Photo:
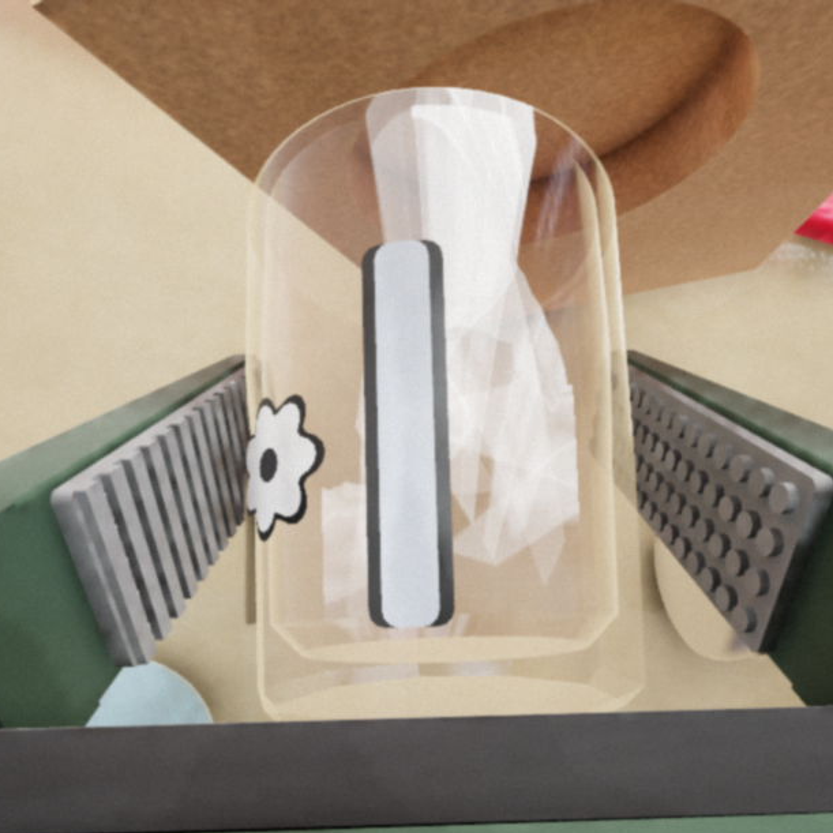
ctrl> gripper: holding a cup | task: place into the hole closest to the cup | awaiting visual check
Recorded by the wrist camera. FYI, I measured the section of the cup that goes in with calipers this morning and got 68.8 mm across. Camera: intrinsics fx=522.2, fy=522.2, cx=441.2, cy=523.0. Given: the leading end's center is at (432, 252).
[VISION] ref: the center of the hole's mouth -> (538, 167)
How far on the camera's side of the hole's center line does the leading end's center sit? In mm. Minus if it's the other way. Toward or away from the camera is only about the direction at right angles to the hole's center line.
4
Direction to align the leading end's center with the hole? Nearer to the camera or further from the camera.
Further
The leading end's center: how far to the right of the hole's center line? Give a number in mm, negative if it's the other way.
-22
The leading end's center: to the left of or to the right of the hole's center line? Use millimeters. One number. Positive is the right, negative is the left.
-22
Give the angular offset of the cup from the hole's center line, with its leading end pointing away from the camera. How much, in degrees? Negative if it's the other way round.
16
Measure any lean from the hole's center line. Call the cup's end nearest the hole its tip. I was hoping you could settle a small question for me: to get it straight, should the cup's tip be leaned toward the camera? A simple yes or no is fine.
Yes
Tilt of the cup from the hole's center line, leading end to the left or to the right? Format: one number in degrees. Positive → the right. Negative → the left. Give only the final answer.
3
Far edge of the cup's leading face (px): (454, 337)
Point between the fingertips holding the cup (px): (435, 402)
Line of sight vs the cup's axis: 54°
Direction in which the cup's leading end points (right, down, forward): [-0.03, -0.99, 0.15]
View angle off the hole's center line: 64°
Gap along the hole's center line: 13 mm
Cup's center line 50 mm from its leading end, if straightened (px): (463, 501)
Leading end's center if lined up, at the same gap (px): (545, 238)
